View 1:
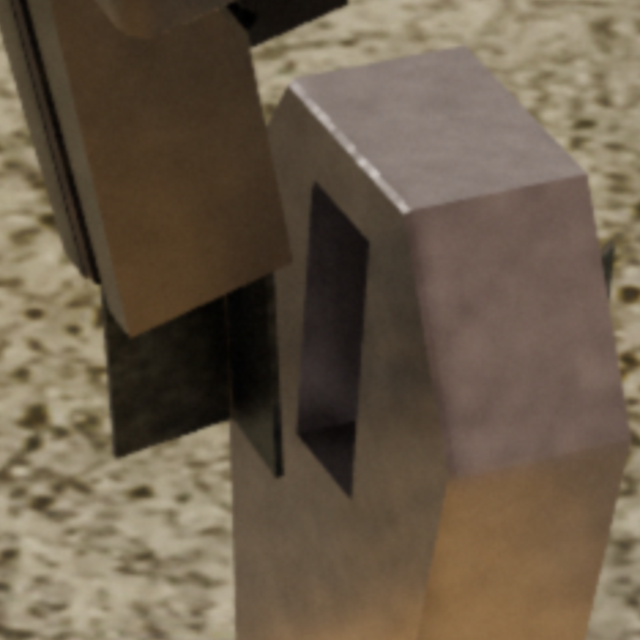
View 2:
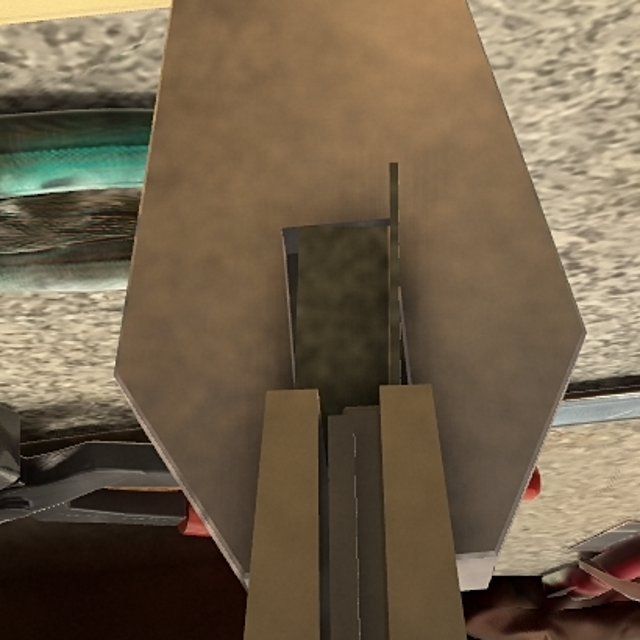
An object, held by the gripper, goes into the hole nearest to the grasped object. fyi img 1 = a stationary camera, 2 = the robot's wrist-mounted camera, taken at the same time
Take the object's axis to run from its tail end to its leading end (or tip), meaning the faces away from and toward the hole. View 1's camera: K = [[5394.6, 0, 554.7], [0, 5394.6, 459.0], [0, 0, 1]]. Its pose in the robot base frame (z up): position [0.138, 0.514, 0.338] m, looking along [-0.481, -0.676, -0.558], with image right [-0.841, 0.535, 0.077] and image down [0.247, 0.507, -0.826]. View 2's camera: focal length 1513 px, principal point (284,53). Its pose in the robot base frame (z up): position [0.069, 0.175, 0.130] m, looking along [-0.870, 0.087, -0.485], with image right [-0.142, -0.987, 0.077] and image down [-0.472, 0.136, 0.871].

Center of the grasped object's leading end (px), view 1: (255,336)
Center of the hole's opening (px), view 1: (332,340)
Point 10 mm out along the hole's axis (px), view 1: (226,363)
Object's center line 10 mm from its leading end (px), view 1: (147,373)
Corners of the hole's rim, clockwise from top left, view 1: (312,177), (369,242), (351,500), (296,433)
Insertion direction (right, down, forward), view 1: [0.88, -0.20, 0.42]
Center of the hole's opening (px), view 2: (349,352)
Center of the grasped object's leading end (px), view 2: (347,350)
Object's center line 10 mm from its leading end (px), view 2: (343,298)
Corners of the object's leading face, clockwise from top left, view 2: (300,230), (398,230), (401,485), (291,483)
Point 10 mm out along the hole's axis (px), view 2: (346,317)
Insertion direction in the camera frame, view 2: [0.06, 0.48, 0.87]
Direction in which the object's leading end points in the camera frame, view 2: [0.07, 0.60, 0.80]
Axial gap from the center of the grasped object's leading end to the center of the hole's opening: 7.5 mm
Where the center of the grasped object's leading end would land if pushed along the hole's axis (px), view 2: (349,375)
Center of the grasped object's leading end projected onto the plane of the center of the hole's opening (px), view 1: (334,319)
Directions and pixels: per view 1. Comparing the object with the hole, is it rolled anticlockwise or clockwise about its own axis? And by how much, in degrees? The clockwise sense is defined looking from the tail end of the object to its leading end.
Clockwise, 6°
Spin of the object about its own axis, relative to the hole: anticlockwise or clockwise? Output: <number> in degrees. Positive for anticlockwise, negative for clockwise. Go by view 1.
-6
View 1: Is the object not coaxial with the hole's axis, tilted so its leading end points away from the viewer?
No
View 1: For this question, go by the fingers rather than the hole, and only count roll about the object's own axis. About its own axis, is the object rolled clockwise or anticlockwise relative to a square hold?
Clockwise
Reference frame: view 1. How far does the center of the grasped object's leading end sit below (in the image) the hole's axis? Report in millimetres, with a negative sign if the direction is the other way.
-1.7
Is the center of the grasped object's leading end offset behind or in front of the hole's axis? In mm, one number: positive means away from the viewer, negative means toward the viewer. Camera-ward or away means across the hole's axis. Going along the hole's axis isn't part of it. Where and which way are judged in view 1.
-1.5
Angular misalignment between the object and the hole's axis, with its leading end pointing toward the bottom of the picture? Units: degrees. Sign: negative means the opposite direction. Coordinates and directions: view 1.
-6
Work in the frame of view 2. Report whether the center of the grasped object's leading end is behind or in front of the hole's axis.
In front
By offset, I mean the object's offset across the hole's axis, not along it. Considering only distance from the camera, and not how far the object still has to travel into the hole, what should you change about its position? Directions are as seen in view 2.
Move it farther from the camera
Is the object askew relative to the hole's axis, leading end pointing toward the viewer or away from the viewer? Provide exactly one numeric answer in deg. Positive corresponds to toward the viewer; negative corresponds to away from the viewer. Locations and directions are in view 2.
8
